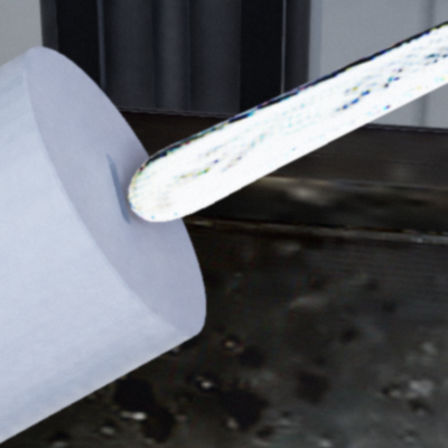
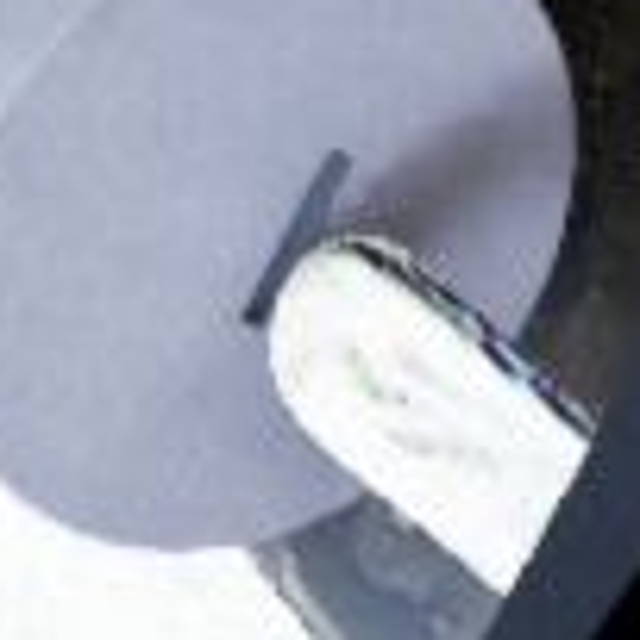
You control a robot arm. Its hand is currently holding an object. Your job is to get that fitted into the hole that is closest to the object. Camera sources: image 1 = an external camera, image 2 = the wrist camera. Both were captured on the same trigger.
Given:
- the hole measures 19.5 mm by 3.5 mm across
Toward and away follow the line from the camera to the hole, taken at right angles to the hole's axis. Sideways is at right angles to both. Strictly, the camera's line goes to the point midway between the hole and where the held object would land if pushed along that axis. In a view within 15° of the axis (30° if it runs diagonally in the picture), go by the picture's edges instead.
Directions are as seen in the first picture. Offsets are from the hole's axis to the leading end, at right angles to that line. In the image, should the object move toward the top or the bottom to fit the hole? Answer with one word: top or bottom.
top
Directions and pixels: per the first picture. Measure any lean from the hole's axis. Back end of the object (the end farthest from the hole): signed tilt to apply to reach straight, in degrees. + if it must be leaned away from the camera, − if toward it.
-2°
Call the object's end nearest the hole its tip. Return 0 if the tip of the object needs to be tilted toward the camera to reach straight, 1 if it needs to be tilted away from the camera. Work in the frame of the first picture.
1
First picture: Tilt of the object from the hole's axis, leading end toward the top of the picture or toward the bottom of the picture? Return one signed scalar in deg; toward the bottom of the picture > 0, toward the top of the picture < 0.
-5
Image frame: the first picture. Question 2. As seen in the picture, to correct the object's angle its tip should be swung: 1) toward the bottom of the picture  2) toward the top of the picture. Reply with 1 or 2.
1
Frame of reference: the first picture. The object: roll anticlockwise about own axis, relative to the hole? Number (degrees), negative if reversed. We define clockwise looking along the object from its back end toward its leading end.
0
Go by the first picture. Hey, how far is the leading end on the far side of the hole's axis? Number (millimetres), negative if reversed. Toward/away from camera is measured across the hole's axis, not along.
-2.1
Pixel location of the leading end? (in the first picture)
x=129, y=203
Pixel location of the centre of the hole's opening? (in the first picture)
x=118, y=189
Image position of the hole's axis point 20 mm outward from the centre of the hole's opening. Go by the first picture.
x=198, y=142
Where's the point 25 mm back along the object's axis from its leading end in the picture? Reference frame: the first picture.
x=236, y=153
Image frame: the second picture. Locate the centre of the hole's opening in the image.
x=297, y=238
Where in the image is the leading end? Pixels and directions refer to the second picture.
x=291, y=283
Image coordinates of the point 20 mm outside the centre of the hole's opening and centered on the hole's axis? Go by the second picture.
x=408, y=328
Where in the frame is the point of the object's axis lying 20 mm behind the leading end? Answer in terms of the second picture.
x=412, y=387
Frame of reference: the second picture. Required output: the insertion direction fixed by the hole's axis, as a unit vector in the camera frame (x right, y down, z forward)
[-0.60, -0.30, 0.74]
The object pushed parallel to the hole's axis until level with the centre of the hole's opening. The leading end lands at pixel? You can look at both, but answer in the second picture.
x=285, y=278
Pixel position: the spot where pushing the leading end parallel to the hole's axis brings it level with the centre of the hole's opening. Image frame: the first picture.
x=124, y=205
